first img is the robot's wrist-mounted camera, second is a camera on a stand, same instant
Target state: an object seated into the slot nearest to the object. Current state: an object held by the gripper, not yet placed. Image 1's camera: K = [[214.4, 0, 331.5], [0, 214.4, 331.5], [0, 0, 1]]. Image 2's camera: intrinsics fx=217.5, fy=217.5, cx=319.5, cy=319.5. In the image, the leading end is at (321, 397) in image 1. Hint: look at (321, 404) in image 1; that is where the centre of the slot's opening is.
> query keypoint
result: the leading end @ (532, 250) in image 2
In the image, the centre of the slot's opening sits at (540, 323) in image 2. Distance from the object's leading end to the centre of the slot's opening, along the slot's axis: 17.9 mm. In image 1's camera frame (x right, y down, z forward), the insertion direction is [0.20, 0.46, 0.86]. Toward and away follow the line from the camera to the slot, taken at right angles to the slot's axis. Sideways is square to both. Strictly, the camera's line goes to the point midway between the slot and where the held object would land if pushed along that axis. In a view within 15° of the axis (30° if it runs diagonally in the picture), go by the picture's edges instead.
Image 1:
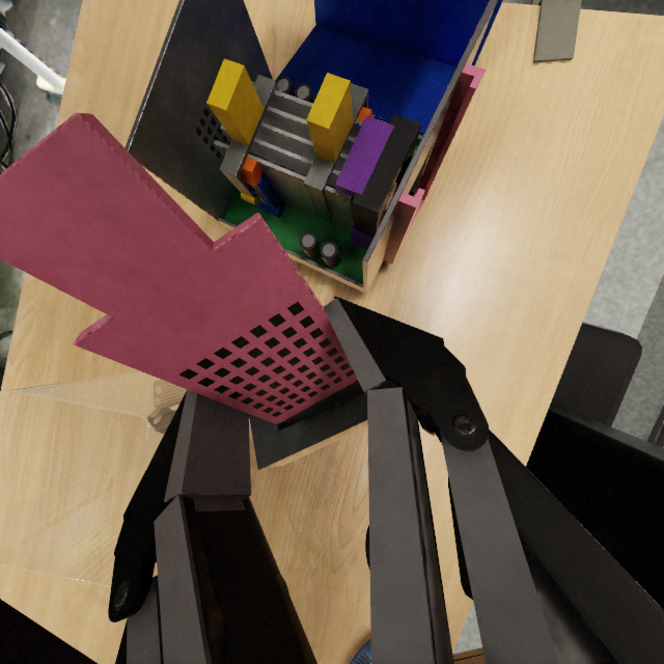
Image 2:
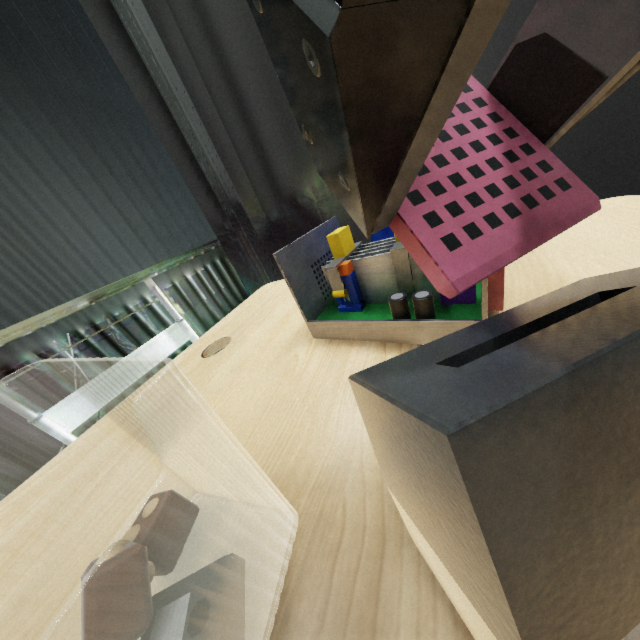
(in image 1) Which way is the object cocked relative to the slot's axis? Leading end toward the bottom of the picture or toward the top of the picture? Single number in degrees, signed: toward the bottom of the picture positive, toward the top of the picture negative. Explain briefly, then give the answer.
Leading end at (321, 397)
50 mm back along its center line: (260, 351)
If it were straight, that would be at (284, 367)
The difference has a component of 19.4 px toward the top of the picture
At about 2.74 px/mm, that's 19.4 / 2.74 = 7.1 mm
Its tail end leans asin(7.1 / 50) = 8° that way, so its leading end points toward the bottom of the picture
Final answer: +8

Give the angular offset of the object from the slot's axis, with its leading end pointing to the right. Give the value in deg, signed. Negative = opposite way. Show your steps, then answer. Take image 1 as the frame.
Leading end at (321, 397)
50 mm back along its center line: (260, 351)
If it were straight, that would be at (284, 367)
The difference has a component of 29.3 px to the left
At about 2.69 px/mm, that's 29.3 / 2.69 = 10.9 mm
Its tail end leans asin(10.9 / 50) = 13° that way, so its leading end points to the right
Final answer: +13

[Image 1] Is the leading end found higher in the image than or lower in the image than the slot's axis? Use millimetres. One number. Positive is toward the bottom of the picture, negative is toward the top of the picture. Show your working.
Leading end at (321, 397), slot at (321, 404)
Gap along the axis ≈ 17.9 mm
Pushed straight in, it lands at (328, 402)
Its miss has a component of 1.7 px toward the top of the picture
Scale that way ≈ 1.72 px/mm
Offset = 1.7 / 1.72 = 1.0 mm
Final answer: -1.0

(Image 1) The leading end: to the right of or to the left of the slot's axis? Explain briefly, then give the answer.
Leading end at (321, 397), slot at (321, 404)
Gap along the axis ≈ 17.9 mm
Pushed straight in, it lands at (328, 402)
Its miss has a component of 7.5 px to the right
Scale that way ≈ 1.61 px/mm
Offset = 7.5 / 1.61 = 4.7 mm
Final answer: Right

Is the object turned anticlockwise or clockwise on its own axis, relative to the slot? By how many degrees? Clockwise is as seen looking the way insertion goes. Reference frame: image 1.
Anticlockwise, 1 degree
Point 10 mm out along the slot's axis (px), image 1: (316, 401)
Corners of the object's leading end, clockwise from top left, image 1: (278, 417), (364, 369), (367, 375), (279, 424)
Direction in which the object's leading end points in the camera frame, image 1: [0.41, 0.55, 0.73]
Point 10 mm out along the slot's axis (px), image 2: (525, 285)
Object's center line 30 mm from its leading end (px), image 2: (457, 167)
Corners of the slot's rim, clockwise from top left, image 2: (434, 363), (598, 291), (637, 285), (457, 367)
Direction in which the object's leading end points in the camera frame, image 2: [0.50, 0.84, -0.20]
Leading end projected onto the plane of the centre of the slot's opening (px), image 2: (557, 316)

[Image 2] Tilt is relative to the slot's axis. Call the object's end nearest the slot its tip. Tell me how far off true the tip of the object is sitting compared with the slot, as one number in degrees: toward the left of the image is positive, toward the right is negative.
-15°

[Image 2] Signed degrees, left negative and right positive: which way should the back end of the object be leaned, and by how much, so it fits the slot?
+15°
